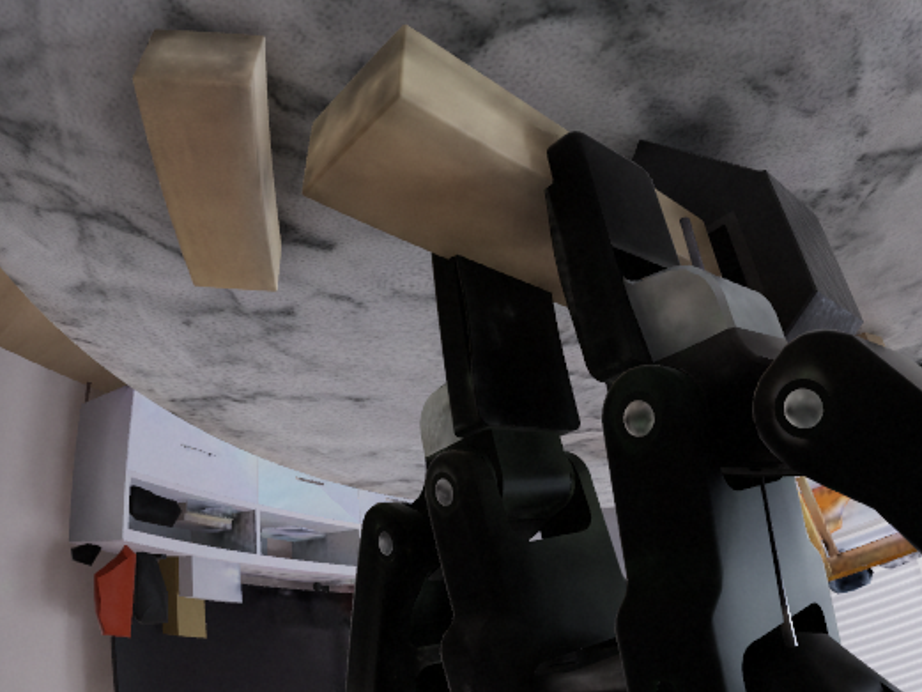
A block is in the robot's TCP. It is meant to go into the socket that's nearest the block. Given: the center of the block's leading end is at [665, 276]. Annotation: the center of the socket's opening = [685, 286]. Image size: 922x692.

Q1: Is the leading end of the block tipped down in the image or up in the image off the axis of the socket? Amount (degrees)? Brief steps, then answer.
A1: Leading end at [665, 276]
50 mm back along its center line: [483, 182]
If it were straight, that would be at [484, 186]
The difference has a component of 3.8 px up in the image
At about 6.42 px/mm, that's 3.8 / 6.42 = 0.6 mm
Its rear end leans asin(0.6 / 50) = 1° that way, so its leading end points down in the image
Answer: down, 1°
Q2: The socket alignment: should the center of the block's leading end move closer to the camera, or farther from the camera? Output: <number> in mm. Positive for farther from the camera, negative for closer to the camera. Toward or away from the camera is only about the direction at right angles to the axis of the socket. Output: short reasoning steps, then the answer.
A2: Leading end at [665, 276], socket at [685, 286]
Gap along the axis ≈ 3.5 mm
Pushed straight in, it lands at [675, 281]
Its miss has a component of 11.5 px farther from the camera
Scale that way ≈ 3.77 px/mm
Offset = 11.5 / 3.77 = 3.1 mm
Answer: -3.1
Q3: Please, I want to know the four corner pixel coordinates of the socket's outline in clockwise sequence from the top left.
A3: [628, 281], [724, 223], [749, 292], [645, 347]
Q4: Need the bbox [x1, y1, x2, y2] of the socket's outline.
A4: [628, 223, 749, 347]
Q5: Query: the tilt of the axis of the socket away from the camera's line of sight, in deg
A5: 37°
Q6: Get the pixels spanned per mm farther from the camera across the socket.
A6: 3.8
